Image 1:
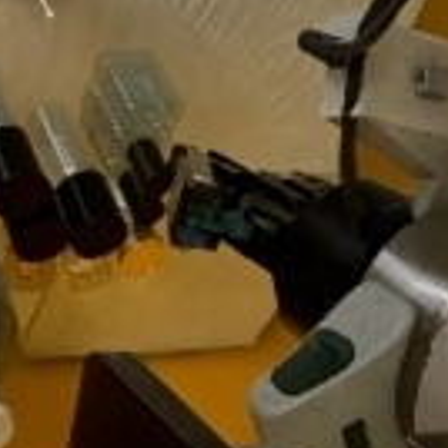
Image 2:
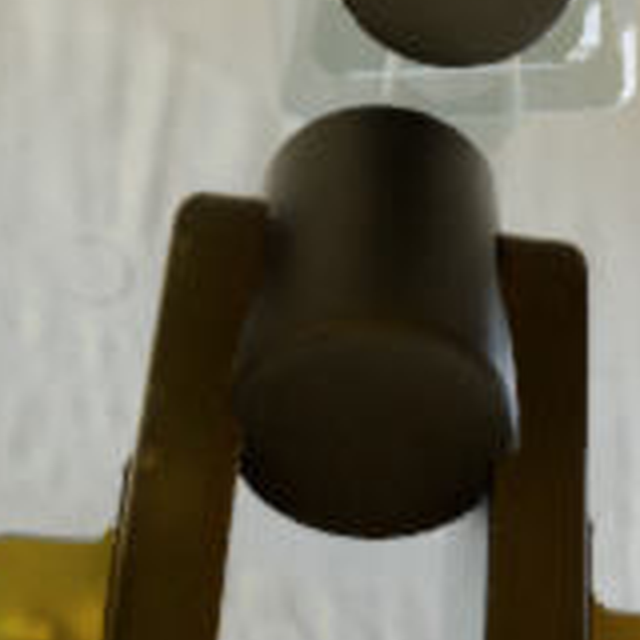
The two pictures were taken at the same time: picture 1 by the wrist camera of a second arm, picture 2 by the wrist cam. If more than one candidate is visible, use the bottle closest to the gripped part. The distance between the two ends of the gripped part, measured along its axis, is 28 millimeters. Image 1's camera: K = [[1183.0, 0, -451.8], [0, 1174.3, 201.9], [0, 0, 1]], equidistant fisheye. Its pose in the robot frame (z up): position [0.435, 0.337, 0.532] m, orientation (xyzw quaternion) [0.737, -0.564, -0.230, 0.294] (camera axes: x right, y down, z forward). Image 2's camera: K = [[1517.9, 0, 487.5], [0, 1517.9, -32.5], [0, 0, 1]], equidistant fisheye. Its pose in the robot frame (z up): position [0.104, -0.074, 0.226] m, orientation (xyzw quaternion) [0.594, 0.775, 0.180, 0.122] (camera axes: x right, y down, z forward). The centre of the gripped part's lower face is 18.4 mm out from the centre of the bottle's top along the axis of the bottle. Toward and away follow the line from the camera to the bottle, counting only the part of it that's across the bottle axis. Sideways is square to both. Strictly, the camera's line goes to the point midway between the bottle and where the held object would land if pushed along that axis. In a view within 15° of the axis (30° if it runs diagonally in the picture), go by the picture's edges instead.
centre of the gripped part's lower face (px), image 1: (183, 160)
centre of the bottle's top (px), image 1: (162, 134)
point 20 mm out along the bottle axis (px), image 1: (175, 160)
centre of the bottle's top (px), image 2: (453, 104)
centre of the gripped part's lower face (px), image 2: (379, 210)
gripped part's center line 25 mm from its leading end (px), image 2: (370, 417)
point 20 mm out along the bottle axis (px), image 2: (454, 232)
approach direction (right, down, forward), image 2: [-0.03, -0.42, 0.91]
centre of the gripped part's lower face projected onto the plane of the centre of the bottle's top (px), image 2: (387, 94)
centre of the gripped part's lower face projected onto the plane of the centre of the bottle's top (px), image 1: (171, 136)

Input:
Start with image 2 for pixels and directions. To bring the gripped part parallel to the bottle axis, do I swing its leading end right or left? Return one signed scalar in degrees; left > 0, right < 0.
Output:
-0.6

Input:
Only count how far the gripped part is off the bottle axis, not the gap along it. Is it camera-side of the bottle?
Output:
Yes.

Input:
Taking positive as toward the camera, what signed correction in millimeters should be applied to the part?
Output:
-0.8 mm

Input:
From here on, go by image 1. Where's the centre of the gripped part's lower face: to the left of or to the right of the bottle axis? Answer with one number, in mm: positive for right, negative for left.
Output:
3.7

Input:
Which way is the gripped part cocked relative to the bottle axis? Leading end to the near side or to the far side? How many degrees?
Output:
near side, 0.3 degrees
